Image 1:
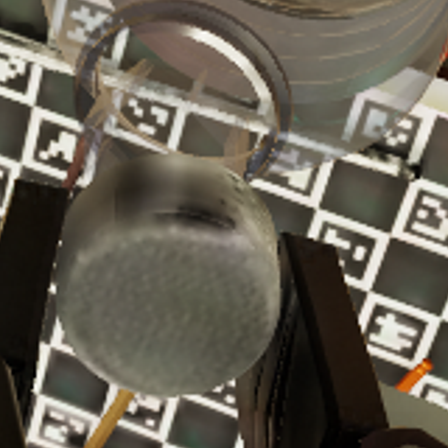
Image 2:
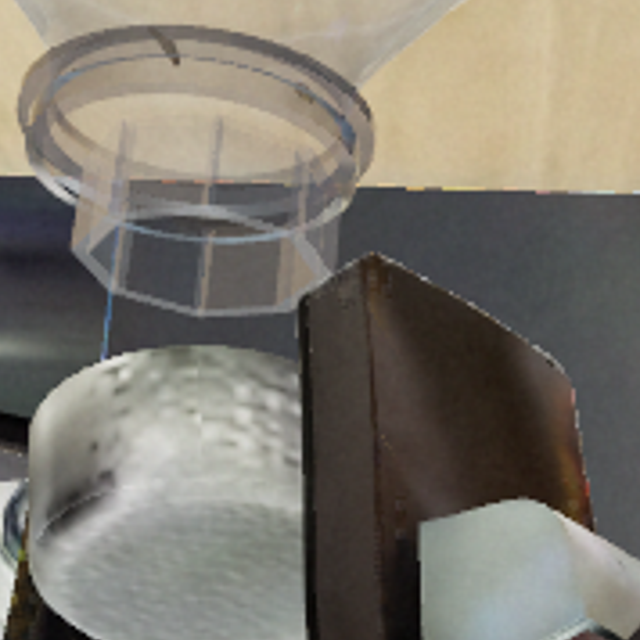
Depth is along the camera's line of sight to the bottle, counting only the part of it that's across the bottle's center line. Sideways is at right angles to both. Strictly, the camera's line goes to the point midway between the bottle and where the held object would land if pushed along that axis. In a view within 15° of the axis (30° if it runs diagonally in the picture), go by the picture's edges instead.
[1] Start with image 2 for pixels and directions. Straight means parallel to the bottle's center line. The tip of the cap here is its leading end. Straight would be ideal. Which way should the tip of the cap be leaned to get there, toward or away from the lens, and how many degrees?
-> Toward the lens, 14.9°
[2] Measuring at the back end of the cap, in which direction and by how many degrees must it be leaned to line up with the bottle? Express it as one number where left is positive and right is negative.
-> +4.1°
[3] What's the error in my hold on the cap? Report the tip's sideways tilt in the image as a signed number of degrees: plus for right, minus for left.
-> -4.1°
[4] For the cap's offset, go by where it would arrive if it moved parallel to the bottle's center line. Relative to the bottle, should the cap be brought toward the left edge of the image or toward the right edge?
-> It should be brought toward the left edge.
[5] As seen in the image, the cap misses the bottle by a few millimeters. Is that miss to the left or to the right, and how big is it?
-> To the right, 2.0 mm
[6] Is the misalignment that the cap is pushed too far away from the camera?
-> No
